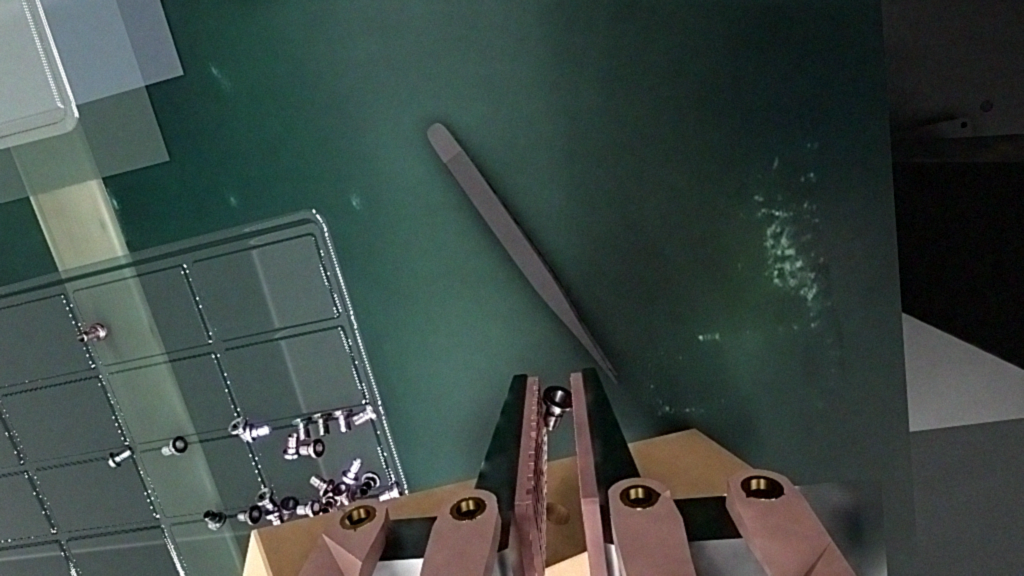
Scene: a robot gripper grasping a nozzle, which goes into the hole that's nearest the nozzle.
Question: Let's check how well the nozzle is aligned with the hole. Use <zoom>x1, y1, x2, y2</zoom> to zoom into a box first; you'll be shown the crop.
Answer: <zoom>440, 346, 670, 576</zoom>
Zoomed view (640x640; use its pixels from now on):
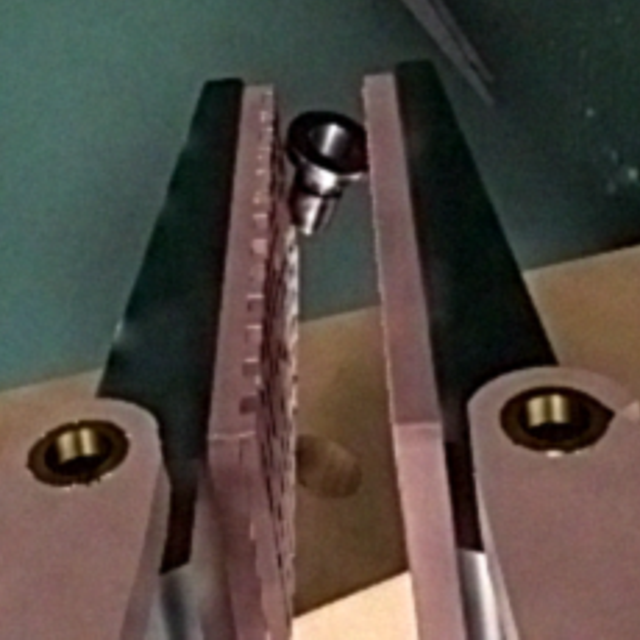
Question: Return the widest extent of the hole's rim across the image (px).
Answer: 89
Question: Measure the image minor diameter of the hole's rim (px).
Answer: 52
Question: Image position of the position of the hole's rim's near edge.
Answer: [313, 491]
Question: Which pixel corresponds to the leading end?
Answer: [306, 215]
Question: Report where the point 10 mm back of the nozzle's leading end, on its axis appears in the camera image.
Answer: [332, 143]
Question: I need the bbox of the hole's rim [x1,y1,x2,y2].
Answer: [280, 435, 362, 497]
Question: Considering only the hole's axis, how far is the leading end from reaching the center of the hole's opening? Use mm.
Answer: 28.8 mm
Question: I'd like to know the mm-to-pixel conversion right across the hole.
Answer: 9.5
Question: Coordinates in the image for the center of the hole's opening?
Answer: [321, 465]
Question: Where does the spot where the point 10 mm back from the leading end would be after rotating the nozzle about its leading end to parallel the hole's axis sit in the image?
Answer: [337, 130]
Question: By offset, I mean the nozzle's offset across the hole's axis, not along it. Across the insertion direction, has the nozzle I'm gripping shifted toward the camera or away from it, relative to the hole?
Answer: It has shifted toward the camera.
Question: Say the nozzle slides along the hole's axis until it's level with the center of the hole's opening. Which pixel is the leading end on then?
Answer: [223, 446]
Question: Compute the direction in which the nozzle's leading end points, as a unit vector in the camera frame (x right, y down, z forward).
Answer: [-0.22, 0.84, 0.50]
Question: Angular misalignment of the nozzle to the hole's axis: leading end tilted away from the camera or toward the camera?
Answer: Away
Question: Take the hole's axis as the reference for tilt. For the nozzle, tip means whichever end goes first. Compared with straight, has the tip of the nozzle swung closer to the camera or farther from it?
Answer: farther
